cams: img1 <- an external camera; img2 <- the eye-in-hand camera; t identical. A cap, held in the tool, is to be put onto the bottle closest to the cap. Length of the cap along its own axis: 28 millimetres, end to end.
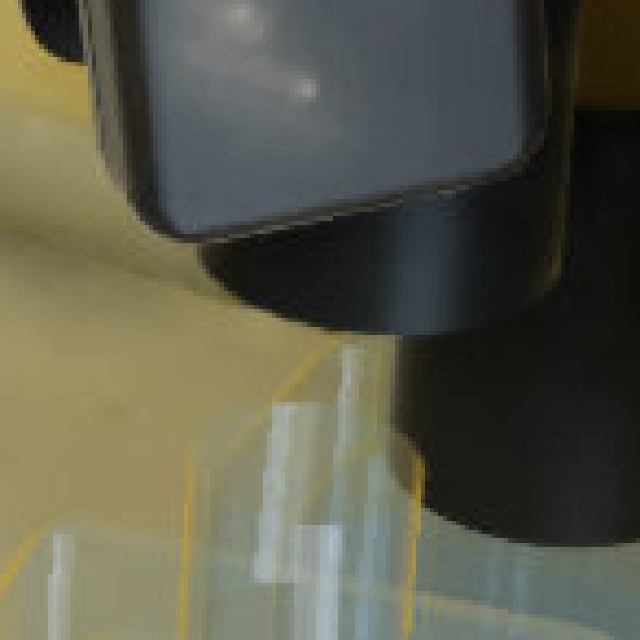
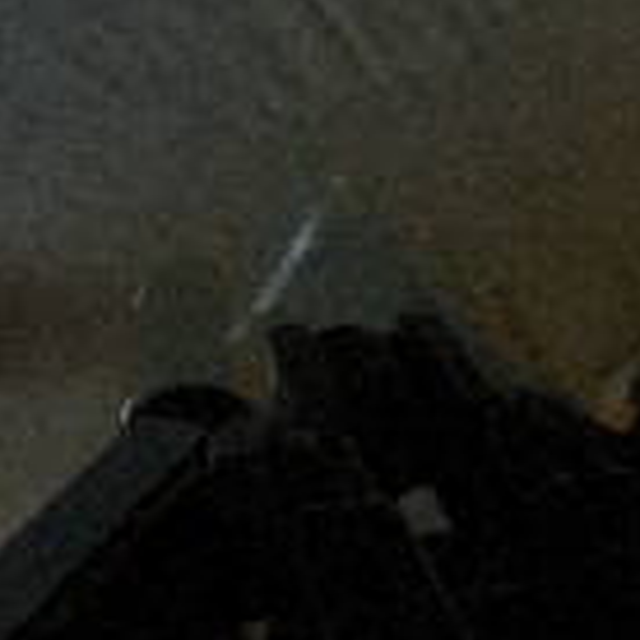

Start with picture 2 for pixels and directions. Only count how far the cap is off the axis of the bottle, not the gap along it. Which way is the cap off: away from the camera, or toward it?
away
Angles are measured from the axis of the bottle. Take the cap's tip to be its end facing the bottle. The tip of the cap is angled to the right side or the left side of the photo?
It is angled to the left side.
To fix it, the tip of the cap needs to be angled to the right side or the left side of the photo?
It needs to be angled to the right side.
